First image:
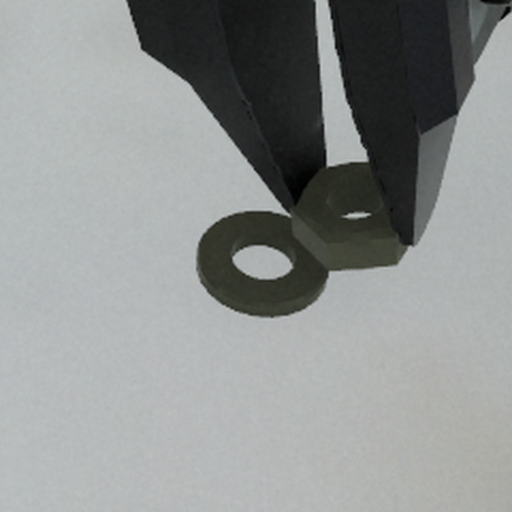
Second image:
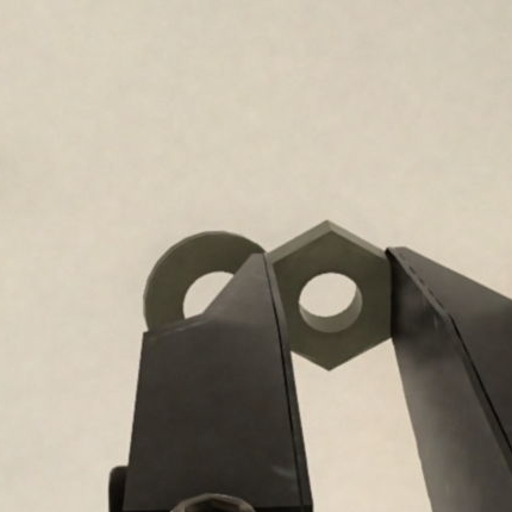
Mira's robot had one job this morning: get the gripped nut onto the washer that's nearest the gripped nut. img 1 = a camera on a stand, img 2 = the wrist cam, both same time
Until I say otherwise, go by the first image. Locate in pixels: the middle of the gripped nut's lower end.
(358, 233)

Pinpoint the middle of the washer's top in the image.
(263, 255)

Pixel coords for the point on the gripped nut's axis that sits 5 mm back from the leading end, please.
(355, 205)

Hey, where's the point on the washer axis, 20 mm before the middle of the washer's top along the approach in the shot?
(279, 144)

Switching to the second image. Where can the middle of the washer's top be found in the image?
(217, 306)

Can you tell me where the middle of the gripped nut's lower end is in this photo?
(325, 286)

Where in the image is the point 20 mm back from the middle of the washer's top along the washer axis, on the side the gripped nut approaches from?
(258, 353)

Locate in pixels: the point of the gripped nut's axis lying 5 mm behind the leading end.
(329, 300)

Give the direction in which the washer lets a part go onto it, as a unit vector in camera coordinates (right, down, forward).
[-0.16, -0.21, 0.97]

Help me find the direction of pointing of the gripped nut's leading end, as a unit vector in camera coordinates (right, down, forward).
[0.04, -0.28, 0.96]

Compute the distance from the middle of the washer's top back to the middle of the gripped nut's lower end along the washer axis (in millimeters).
7.6 mm

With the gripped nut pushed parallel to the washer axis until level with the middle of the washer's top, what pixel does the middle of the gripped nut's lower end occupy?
(306, 272)

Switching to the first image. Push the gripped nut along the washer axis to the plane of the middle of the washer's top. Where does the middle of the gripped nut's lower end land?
(350, 273)

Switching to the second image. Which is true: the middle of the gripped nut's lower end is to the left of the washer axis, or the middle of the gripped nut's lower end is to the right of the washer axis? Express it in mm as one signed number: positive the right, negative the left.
10.8

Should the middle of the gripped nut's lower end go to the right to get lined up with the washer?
No

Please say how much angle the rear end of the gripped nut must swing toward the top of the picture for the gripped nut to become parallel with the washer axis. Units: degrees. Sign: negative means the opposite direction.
4

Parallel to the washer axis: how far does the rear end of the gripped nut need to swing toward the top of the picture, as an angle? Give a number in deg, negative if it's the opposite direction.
4

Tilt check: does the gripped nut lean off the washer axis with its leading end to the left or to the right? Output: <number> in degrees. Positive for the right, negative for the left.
12

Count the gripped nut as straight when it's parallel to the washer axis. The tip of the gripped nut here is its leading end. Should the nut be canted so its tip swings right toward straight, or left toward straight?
Left

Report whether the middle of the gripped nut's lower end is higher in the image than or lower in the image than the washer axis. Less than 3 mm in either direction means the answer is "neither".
Higher

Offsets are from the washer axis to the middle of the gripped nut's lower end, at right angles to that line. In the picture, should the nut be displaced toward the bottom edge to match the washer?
Yes

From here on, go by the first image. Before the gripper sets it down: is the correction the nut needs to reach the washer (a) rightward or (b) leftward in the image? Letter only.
b

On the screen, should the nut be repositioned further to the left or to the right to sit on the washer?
It should be repositioned further to the left.
